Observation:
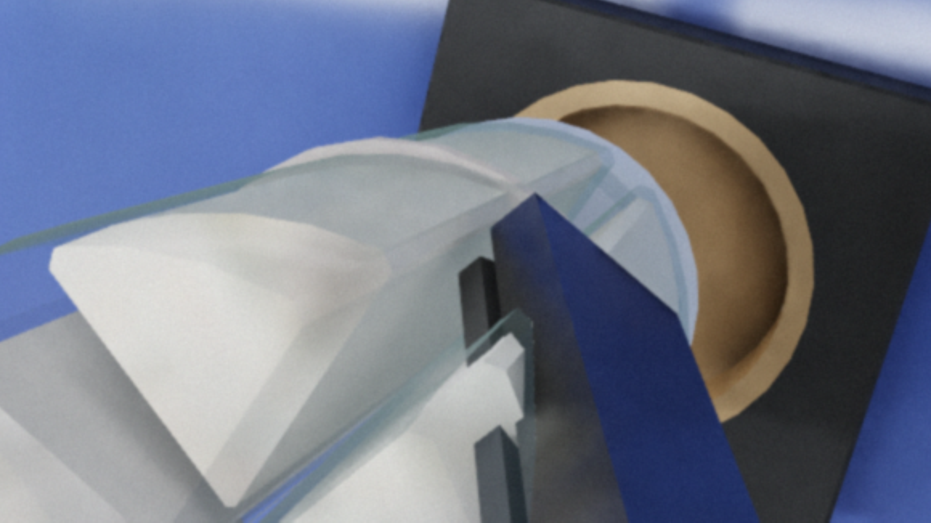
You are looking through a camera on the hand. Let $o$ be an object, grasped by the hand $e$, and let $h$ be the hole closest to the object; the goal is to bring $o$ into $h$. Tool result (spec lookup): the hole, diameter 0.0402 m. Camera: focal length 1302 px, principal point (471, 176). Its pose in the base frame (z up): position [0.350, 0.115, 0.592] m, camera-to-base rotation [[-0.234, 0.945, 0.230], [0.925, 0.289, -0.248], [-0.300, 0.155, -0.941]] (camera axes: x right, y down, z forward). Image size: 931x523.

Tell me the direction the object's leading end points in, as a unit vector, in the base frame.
[-0.01, 0.01, -1.00]

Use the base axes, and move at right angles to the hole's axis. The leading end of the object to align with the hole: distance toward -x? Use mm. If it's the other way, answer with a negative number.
-2

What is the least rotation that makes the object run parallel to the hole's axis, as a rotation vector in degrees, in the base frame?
[-1, 0, 0]

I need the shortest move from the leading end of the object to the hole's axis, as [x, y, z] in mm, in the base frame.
[1.6, 6.0, 0.0]

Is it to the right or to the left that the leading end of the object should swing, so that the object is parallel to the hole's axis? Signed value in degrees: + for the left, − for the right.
1

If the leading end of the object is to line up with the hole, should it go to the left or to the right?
right

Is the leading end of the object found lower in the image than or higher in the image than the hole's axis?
higher

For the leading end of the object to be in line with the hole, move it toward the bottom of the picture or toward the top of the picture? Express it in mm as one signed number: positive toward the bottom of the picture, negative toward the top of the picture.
3

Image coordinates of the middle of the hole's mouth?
(622, 265)

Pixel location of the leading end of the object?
(531, 283)

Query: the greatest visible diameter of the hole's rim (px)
324 px

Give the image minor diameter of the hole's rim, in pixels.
307 px

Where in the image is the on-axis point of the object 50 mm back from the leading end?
(340, 446)

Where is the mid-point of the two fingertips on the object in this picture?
(369, 444)

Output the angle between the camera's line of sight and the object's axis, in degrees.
21 degrees

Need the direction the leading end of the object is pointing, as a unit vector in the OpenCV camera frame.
[0.32, -0.16, 0.94]

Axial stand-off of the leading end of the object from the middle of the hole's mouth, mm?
24 mm

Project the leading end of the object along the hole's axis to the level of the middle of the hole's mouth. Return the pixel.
(580, 238)

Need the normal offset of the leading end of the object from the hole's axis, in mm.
6 mm
